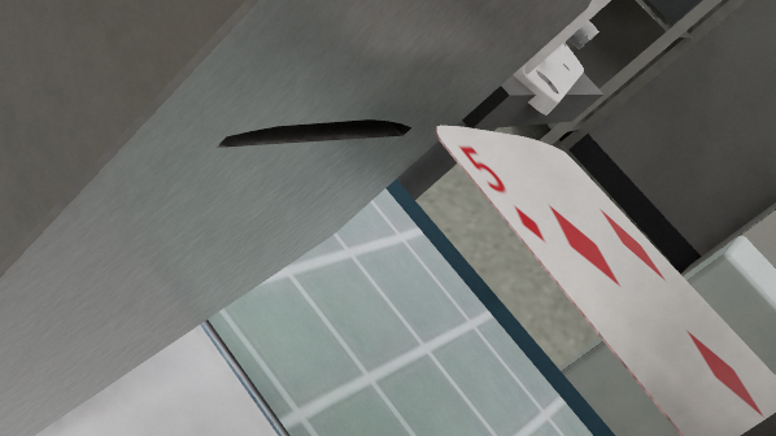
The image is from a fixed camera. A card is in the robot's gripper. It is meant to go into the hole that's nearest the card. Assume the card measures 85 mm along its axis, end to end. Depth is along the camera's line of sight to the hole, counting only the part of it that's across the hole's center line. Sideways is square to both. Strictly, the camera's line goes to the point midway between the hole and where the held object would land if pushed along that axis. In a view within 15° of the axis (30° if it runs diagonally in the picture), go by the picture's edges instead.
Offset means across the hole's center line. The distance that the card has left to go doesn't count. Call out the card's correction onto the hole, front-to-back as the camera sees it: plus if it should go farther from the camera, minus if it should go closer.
-23 mm
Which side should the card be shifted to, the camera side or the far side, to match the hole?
The camera side, 23 mm.
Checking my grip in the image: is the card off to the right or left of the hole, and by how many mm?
Right, 17 mm
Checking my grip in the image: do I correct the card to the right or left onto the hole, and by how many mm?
Left, 17 mm
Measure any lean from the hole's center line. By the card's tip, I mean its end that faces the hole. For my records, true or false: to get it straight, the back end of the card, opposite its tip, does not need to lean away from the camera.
False
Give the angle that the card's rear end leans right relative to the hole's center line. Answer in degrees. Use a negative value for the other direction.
-0.2
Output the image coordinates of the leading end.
[509, 137]
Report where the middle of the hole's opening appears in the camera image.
[333, 130]
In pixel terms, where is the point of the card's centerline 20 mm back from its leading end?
[602, 242]
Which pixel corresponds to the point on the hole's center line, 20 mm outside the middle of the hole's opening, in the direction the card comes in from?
[429, 246]
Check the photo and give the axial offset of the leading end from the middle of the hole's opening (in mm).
11 mm
